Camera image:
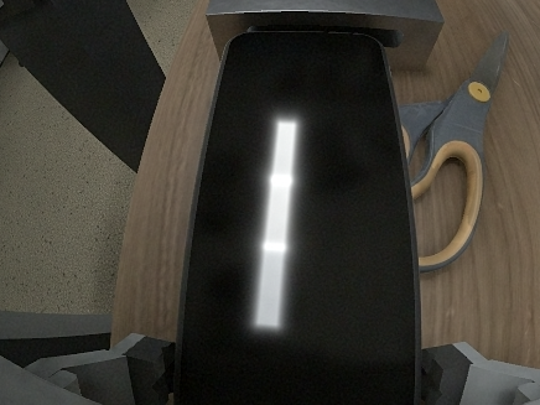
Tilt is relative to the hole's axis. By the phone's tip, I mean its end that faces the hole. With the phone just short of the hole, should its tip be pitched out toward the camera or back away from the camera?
Out toward the camera
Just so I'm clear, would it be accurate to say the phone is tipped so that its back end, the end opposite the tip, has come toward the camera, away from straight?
Yes
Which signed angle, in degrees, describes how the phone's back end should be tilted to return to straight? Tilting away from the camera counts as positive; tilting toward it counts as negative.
+4°
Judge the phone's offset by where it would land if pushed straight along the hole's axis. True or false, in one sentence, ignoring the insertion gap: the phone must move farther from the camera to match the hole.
True, it must move farther from the camera.
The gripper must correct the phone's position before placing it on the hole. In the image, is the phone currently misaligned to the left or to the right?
To the left
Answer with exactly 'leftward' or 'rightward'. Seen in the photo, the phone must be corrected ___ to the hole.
rightward
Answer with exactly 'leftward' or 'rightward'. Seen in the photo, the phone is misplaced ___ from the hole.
leftward
